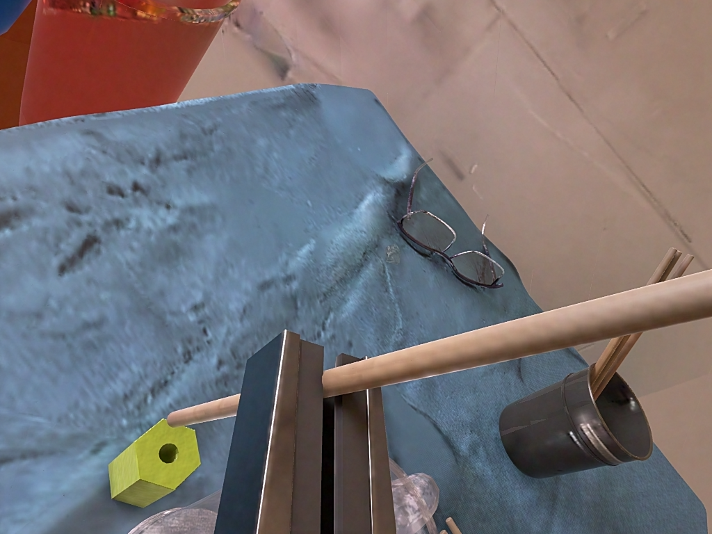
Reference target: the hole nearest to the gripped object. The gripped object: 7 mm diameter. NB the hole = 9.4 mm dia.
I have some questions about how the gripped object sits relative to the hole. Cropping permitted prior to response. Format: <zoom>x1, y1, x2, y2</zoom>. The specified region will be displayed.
<zoom>100, 380, 200, 480</zoom>
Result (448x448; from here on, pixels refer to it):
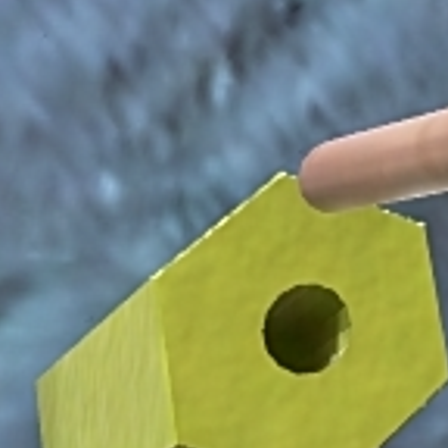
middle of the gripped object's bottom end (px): (332, 177)
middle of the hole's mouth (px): (307, 328)
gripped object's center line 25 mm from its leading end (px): (417, 157)
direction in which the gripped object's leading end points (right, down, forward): [-0.59, 0.31, 0.75]
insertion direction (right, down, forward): [-0.59, 0.49, 0.64]
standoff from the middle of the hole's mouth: 25.1 mm
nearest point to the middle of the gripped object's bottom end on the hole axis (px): (392, 266)
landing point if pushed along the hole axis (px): (251, 245)
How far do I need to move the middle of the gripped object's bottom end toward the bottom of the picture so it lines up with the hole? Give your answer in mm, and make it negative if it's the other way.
7.3
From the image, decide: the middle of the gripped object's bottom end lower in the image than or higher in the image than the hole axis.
higher
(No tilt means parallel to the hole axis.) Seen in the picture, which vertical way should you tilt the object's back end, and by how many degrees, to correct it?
Up, 12°
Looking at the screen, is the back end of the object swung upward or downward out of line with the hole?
downward
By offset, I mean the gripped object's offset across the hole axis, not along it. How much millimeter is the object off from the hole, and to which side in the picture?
7.8 mm to the left
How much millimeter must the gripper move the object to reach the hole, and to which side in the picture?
7.8 mm to the right
